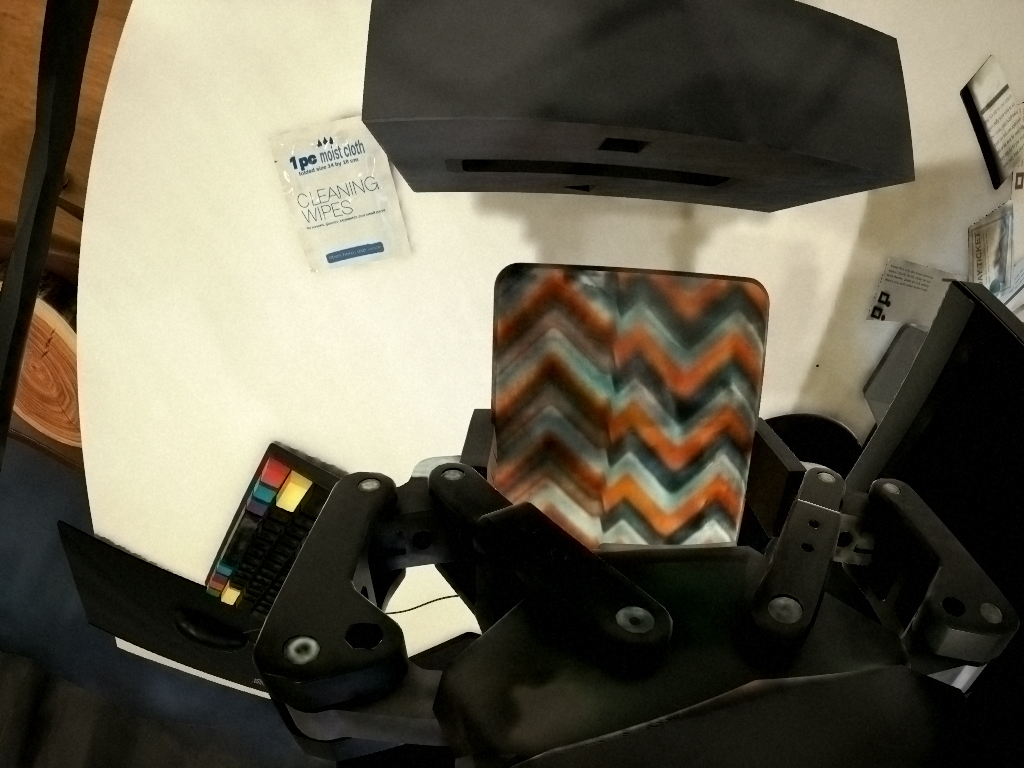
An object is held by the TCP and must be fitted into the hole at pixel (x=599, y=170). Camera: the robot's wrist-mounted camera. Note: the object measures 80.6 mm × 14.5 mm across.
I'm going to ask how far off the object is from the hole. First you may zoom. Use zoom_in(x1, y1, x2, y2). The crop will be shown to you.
zoom_in(430, 40, 960, 570)
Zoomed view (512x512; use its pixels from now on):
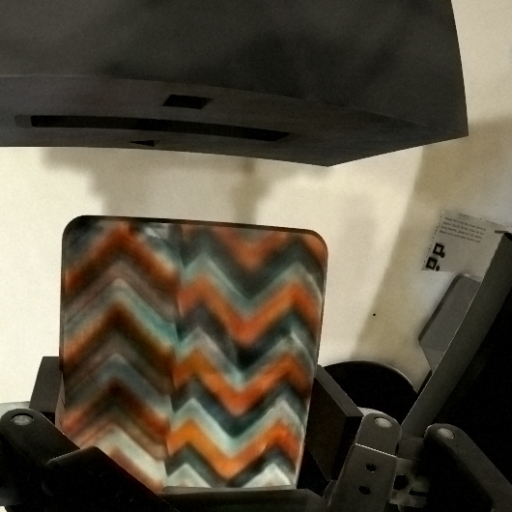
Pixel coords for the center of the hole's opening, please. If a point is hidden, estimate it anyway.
x=163, y=125
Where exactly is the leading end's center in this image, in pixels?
x=199, y=221
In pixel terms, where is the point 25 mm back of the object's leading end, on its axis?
x=195, y=304
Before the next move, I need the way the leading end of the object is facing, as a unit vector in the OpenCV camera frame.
[0.03, -0.98, -0.19]
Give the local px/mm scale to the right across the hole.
3.2
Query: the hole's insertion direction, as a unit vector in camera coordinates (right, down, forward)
[0.01, -0.98, -0.18]
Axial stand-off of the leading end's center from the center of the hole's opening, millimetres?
29.9 mm
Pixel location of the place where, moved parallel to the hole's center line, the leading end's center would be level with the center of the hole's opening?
x=199, y=123
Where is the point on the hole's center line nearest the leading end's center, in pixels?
x=163, y=220
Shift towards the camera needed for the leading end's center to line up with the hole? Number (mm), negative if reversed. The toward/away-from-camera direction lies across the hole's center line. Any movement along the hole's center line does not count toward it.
-3.8
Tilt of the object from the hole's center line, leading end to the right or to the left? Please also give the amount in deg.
1 degree right
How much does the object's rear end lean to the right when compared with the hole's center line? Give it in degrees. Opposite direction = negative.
-1
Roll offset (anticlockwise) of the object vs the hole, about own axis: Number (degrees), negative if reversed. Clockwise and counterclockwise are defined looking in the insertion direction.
5
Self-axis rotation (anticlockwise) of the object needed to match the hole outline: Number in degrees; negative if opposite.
-5
